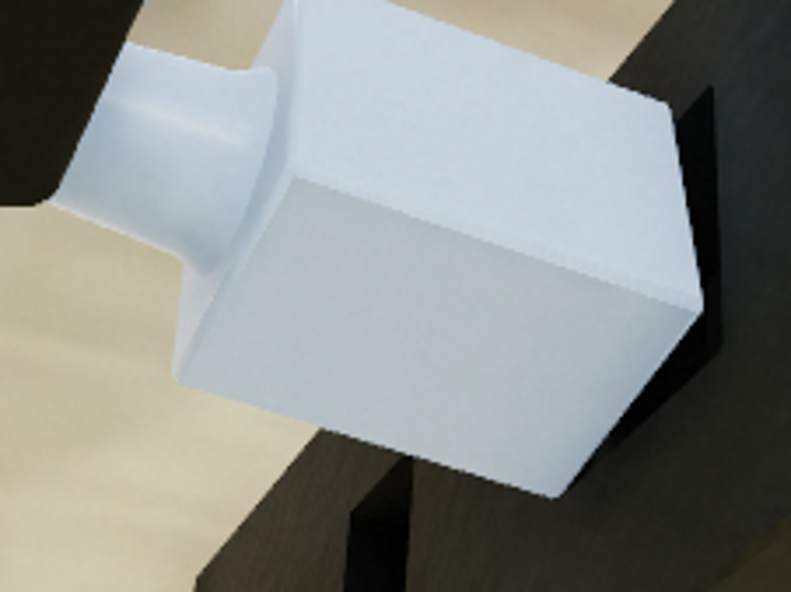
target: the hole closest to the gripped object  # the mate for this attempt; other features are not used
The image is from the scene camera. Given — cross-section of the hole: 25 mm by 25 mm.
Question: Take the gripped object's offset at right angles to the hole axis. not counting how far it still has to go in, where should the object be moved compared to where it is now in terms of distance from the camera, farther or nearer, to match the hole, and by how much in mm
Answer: nearer, 1.5 mm

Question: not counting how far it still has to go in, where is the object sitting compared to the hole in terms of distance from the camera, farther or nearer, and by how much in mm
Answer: farther, 1.5 mm

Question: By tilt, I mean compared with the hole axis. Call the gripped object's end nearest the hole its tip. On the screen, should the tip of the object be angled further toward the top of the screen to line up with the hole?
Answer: Yes

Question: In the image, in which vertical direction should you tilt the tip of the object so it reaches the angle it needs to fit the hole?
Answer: Up

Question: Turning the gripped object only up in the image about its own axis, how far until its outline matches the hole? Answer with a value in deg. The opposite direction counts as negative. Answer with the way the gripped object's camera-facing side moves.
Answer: -13.0

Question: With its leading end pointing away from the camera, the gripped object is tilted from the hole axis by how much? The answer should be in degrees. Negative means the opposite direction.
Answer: -0.2

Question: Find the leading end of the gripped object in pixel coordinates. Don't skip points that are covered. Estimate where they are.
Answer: (616, 301)

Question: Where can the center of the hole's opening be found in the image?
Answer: (638, 288)

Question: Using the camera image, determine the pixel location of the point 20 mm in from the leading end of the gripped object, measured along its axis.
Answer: (390, 225)

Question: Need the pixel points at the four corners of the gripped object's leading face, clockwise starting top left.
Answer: (673, 101), (710, 308), (557, 506), (540, 295)

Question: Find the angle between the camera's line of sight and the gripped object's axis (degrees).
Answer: 67.2

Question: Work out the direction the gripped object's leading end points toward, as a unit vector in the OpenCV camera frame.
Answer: [0.92, 0.32, 0.24]

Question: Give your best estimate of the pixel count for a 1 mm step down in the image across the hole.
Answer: 12.5

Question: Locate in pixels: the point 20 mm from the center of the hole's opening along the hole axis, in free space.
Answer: (409, 218)

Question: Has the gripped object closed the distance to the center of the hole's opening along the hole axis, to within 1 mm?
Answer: Yes

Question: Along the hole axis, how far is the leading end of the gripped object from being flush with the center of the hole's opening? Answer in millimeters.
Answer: 0.9 mm

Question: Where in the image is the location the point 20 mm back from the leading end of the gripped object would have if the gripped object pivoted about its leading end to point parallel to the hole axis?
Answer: (388, 231)

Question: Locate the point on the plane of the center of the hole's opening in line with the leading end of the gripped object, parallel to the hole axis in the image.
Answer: (626, 304)
